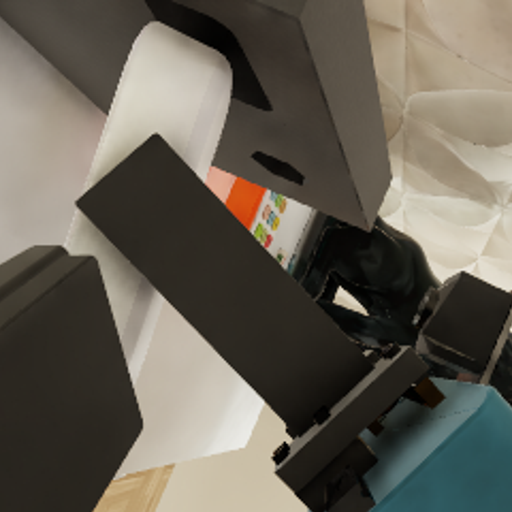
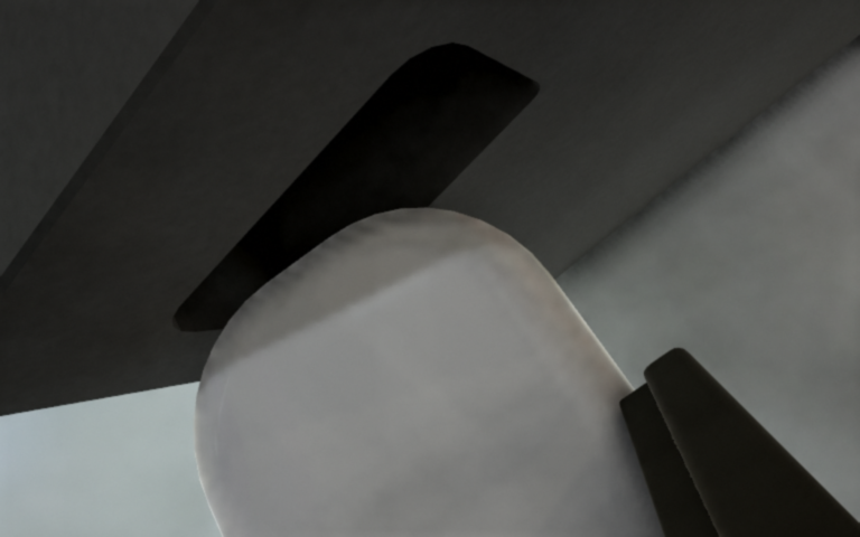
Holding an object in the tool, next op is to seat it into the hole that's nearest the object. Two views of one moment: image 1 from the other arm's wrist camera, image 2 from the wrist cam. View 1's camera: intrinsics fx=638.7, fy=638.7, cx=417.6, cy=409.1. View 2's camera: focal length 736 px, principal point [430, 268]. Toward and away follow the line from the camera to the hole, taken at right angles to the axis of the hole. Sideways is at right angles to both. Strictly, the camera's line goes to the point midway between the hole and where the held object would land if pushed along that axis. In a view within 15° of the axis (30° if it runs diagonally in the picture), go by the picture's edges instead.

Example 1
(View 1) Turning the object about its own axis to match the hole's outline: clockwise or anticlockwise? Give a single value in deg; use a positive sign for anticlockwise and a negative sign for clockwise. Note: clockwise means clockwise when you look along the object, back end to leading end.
+20.0

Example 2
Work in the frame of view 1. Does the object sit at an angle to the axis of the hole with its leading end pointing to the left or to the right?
left

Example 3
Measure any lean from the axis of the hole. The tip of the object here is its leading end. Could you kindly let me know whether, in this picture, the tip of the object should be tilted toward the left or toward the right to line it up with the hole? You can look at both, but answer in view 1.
The tip should be tilted toward the right.

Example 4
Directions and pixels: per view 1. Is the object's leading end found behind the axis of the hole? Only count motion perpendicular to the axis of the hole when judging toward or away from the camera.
no

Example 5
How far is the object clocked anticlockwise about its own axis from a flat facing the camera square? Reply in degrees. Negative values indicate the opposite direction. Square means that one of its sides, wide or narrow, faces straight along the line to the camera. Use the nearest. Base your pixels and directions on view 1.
+8.6

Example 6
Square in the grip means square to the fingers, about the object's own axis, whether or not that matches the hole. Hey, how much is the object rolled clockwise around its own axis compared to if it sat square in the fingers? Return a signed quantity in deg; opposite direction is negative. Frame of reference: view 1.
+7.5
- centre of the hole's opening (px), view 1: [212, 58]
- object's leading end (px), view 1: [195, 50]
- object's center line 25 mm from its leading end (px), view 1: [163, 143]
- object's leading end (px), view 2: [326, 276]
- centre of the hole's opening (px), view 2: [355, 210]
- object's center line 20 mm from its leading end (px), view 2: [412, 423]
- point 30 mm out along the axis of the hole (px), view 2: [503, 443]
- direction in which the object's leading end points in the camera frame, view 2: [-0.51, -0.78, 0.37]
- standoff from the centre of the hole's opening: 3.0 mm
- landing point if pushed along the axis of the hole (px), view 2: [314, 255]
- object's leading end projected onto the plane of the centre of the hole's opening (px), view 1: [199, 39]
